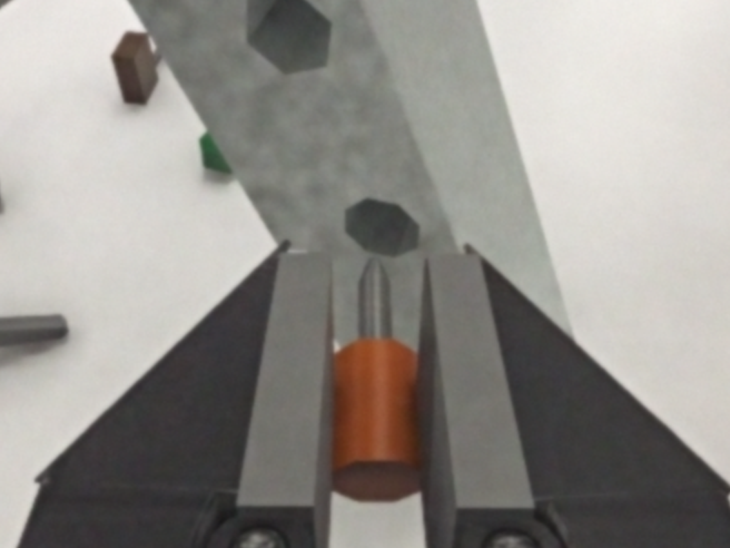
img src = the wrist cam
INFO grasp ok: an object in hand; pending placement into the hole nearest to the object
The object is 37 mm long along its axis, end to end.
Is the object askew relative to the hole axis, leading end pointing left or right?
left
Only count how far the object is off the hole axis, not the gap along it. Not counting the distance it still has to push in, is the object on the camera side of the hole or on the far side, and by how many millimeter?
On the camera side, 7 mm.
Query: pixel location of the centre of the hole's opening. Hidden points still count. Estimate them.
(381, 229)
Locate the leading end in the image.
(374, 260)
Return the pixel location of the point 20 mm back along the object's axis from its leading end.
(375, 368)
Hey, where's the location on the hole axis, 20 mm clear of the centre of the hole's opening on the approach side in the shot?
(346, 316)
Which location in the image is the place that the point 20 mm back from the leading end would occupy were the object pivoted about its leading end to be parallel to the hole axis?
(334, 362)
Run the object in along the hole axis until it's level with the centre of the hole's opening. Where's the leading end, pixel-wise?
(396, 203)
